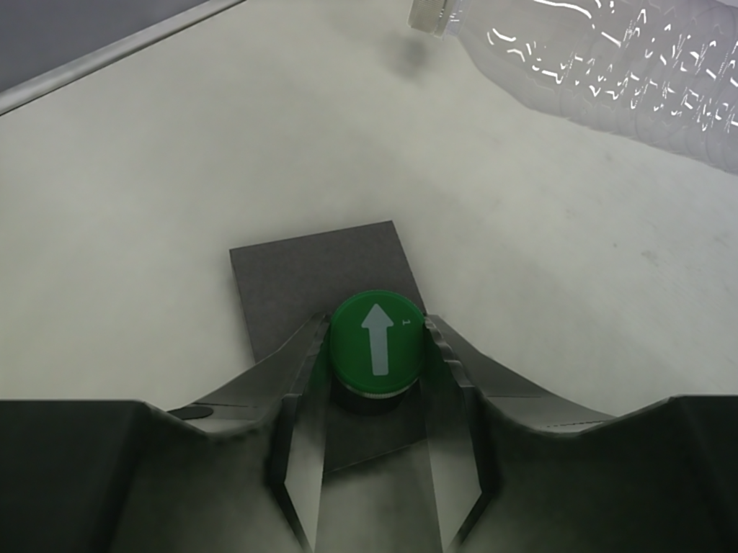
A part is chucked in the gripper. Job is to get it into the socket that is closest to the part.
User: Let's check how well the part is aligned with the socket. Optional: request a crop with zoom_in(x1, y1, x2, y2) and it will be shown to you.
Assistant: zoom_in(300, 270, 480, 450)
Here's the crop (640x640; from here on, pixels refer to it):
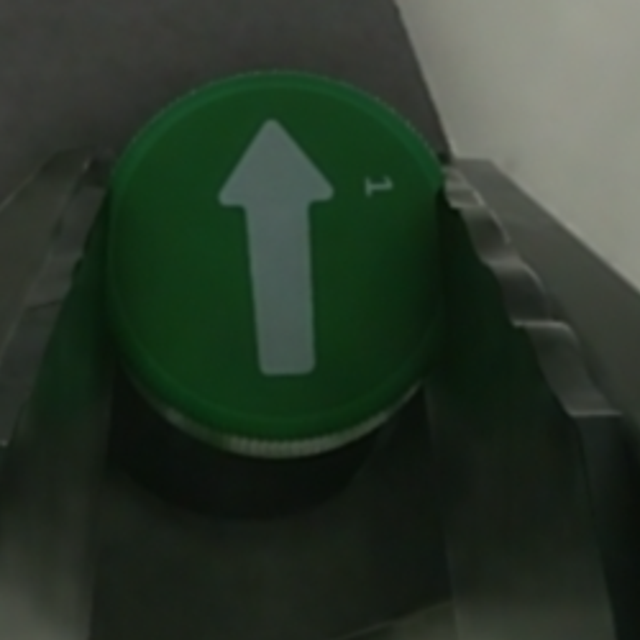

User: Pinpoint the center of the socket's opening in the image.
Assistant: (241, 338)

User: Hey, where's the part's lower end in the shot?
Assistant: (275, 276)

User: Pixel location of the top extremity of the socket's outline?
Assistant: (241, 171)

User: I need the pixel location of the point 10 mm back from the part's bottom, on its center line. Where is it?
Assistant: (278, 253)

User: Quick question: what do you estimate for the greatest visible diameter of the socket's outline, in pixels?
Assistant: 357 px

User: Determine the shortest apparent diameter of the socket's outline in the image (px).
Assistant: 338 px

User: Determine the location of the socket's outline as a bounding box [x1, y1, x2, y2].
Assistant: [64, 171, 410, 520]

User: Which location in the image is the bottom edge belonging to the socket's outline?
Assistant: (241, 520)

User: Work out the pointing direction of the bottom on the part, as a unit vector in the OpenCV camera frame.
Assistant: [-0.01, 0.32, 0.95]

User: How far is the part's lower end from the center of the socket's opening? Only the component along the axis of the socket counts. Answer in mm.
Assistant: 10.1 mm

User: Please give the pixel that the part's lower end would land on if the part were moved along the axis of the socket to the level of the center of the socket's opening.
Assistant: (252, 308)

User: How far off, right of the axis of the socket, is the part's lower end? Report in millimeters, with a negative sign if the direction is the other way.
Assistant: 1.0

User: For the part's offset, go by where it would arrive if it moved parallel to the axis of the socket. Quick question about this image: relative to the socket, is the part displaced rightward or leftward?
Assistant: It's displaced rightward.

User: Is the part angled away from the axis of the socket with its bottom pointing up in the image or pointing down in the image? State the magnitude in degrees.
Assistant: Up, 6.7 degrees

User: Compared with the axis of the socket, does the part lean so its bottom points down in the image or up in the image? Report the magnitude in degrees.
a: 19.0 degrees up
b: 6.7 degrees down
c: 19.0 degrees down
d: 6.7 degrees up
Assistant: d

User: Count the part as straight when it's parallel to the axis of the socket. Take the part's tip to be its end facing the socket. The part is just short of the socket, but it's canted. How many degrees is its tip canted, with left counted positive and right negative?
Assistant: -10.7°

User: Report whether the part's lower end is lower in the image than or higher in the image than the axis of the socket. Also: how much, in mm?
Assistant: Higher, 2.8 mm

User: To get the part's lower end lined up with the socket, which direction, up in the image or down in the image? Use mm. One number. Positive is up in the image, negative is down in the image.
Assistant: -2.8

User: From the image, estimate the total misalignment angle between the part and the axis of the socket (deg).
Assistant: 12.7 degrees
